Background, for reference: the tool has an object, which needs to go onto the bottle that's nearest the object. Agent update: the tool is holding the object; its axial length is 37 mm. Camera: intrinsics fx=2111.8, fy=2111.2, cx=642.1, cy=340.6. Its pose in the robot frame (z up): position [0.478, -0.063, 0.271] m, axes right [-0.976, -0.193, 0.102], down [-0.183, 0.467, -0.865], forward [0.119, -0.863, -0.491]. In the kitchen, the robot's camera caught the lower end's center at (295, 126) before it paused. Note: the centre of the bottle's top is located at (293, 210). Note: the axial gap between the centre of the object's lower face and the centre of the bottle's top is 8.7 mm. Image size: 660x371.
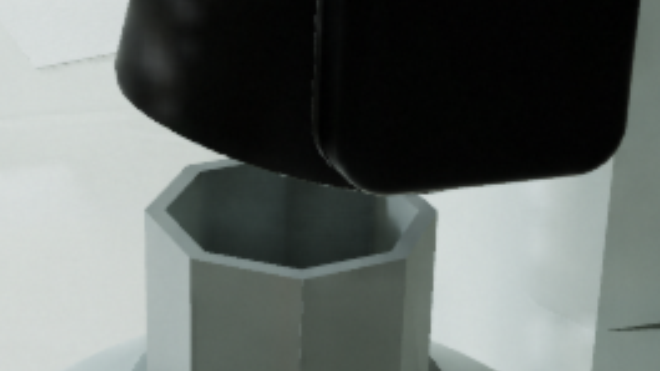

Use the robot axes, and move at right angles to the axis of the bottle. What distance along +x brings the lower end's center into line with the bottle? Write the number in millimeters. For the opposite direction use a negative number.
+1.1
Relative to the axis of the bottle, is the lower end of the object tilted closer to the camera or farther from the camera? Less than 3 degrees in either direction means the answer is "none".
closer
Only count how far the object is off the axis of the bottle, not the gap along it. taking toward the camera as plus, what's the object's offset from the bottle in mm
+3.4 mm
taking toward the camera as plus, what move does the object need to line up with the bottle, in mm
-3.4 mm
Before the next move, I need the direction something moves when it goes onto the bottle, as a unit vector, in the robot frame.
[0.00, 0.00, -1.00]
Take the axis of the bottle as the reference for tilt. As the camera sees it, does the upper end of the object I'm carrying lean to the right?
Yes
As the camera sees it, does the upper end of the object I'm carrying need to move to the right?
No
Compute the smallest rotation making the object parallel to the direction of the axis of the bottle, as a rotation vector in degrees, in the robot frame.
[-11, 10, 0]
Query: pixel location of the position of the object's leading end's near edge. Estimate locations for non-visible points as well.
(300, 186)
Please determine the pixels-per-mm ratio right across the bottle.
13.0
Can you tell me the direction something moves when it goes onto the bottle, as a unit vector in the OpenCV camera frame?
[-0.10, 0.87, 0.49]
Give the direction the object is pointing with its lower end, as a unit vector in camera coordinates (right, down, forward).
[-0.31, 0.89, 0.33]
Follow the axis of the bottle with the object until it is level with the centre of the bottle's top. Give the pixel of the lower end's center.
(293, 230)
